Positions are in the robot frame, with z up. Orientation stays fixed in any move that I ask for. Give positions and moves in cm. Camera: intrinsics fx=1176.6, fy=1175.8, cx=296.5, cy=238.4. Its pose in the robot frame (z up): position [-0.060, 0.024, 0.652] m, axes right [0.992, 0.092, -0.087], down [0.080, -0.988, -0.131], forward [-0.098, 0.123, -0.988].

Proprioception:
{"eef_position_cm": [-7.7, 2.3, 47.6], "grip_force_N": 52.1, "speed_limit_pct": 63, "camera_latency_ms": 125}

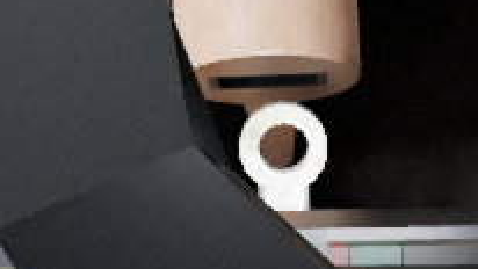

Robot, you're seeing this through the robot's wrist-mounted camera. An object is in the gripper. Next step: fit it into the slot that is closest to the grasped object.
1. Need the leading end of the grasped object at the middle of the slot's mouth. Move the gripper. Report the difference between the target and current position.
[-0.2, 0.1, 0.5]
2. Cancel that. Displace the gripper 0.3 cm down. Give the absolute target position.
[-7.7, 2.3, 47.3]
